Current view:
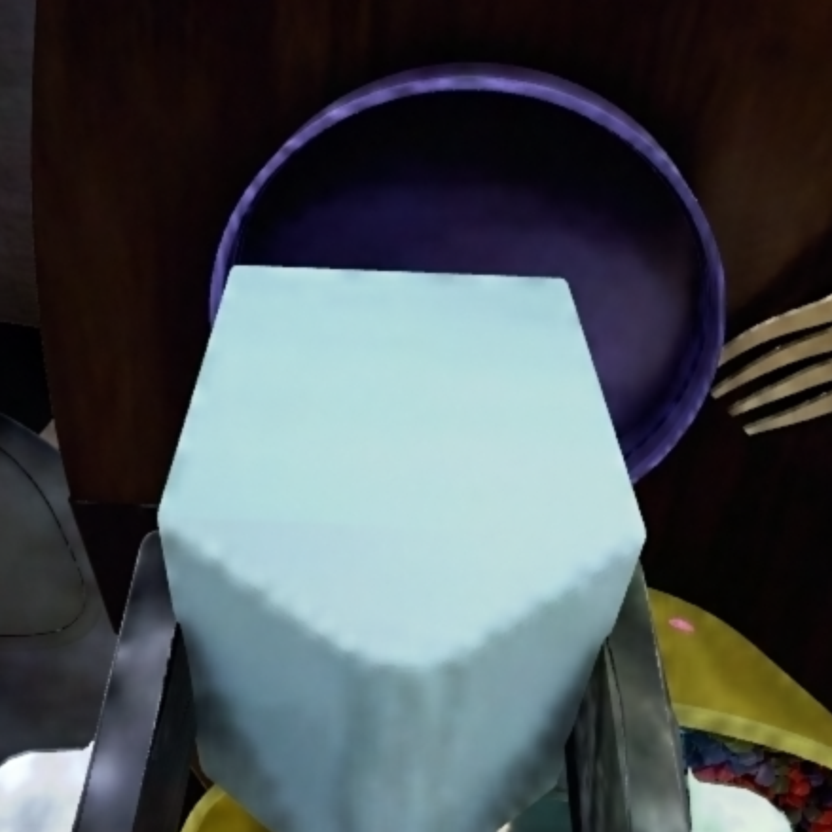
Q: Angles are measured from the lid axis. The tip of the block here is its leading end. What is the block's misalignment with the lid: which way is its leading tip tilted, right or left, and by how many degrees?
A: Left, 6.7 degrees

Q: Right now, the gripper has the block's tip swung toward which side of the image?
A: Left

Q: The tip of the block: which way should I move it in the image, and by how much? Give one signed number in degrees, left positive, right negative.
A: -6.7°

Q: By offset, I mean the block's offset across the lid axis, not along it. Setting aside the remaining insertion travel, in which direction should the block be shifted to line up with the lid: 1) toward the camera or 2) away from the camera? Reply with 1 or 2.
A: 1

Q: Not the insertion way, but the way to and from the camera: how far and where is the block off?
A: 2 mm too far from the camera

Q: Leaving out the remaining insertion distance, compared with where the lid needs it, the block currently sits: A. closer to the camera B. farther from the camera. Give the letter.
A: B

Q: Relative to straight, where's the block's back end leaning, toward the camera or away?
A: It's leaning away from the camera.

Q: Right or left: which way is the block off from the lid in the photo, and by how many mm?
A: Left, 10 mm

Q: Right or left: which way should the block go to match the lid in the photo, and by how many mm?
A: Right, 10 mm

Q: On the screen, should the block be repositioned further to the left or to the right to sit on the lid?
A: It should be repositioned further to the right.
